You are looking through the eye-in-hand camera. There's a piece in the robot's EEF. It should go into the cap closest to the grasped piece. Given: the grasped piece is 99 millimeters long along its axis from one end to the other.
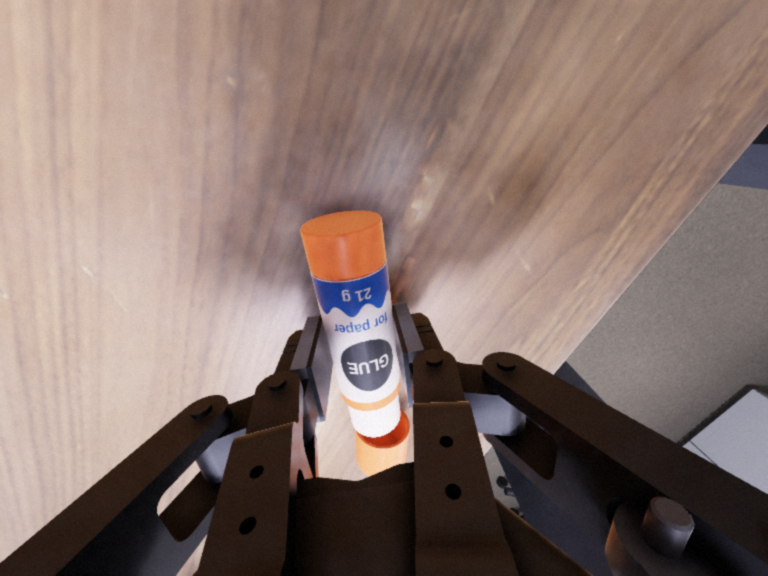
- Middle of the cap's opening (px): (382, 423)
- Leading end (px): (375, 414)
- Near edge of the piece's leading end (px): (374, 437)
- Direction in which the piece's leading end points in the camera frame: [0.11, 0.87, 0.49]
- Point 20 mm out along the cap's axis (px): (384, 394)
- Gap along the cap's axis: 6.6 mm
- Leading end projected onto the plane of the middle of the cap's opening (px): (375, 423)

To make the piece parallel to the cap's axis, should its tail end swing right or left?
Right

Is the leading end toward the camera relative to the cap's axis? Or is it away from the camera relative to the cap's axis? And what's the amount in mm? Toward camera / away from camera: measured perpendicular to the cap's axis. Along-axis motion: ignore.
Toward, 0.4 mm

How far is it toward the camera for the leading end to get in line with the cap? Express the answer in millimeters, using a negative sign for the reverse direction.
-0.4

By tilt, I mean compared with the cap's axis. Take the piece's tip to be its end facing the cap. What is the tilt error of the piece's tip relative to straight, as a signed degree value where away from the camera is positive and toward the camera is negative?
+3°

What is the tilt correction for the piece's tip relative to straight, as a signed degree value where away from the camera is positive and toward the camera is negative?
-3°
